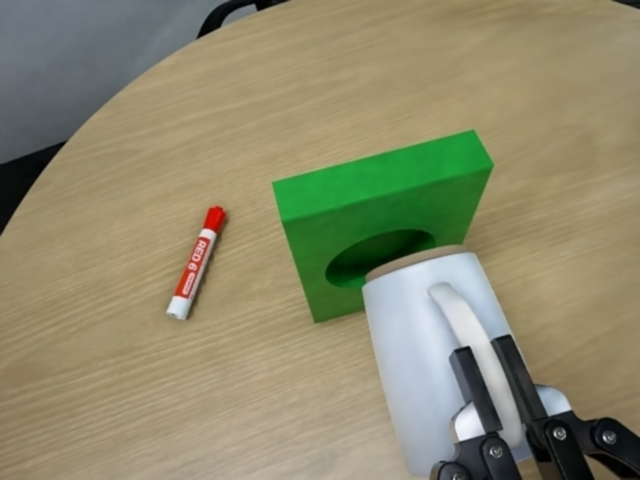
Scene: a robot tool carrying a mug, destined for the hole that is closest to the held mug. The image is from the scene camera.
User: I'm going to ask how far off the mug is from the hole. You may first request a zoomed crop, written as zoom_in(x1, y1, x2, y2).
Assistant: zoom_in(210, 140, 550, 480)
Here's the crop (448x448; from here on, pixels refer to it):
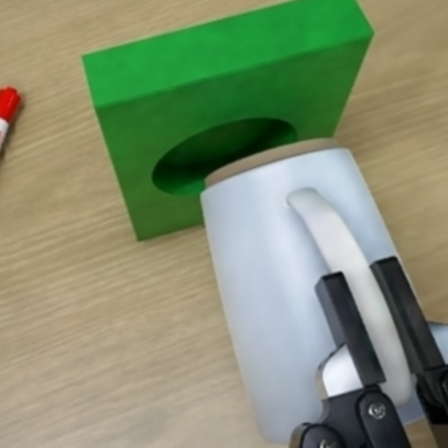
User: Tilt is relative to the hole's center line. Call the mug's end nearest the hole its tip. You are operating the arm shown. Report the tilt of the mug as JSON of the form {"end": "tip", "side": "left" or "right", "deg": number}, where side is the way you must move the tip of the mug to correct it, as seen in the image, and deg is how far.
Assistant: {"end": "tip", "side": "left", "deg": 3}
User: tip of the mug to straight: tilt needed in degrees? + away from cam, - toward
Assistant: +14°
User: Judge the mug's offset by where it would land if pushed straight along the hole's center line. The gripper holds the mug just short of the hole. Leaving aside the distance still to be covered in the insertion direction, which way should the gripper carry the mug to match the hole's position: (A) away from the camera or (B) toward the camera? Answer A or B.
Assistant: A
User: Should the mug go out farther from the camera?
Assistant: Yes
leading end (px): (268, 161)
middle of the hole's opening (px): (224, 160)
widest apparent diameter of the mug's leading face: 137 px
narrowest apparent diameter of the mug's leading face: 21 px
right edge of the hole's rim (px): (297, 133)
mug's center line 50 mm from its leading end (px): (300, 255)
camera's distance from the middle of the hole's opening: 32.8 cm
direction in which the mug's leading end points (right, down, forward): [-0.26, -0.93, 0.26]
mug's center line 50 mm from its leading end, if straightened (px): (304, 250)
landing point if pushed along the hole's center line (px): (260, 139)
